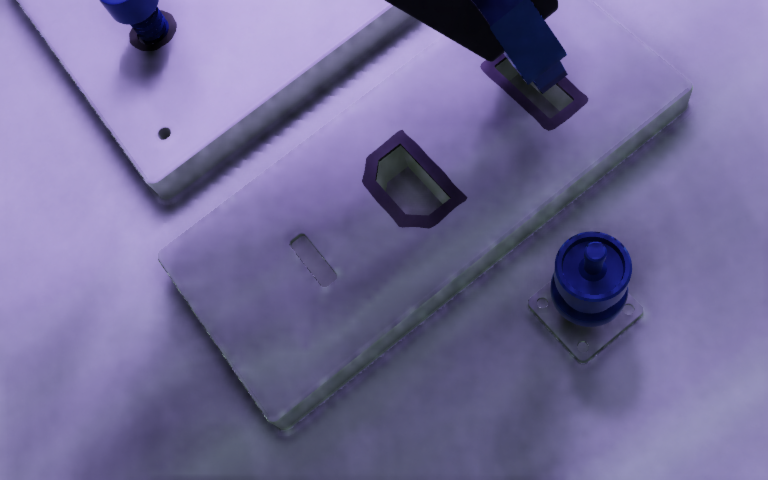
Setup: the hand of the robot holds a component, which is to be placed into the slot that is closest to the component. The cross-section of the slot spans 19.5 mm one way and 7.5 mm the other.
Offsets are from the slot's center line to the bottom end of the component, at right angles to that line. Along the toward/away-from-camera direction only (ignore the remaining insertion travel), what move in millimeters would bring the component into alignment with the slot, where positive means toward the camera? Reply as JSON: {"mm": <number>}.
{"mm": 0.9}
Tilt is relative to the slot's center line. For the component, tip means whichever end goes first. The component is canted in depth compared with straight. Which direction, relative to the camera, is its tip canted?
Away from the camera
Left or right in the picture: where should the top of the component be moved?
Right
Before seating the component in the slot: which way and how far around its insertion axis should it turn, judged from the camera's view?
counterclockwise 9°
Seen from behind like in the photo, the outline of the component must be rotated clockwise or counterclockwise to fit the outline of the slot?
counterclockwise
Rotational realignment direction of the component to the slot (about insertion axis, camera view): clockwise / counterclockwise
counterclockwise
